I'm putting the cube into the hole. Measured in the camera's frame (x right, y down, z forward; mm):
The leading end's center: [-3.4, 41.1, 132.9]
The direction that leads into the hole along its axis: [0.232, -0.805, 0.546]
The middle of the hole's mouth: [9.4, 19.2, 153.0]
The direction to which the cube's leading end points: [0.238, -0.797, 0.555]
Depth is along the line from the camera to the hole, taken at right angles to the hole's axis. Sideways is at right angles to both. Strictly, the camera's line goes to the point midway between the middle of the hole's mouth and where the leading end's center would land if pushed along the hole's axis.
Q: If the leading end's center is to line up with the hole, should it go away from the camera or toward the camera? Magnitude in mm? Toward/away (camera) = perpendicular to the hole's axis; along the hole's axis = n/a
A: away, 3.9 mm
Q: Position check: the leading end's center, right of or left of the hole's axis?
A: left
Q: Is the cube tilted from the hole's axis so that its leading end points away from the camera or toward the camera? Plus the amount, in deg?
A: away, 0.6°
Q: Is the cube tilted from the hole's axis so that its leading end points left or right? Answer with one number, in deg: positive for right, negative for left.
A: +0.4
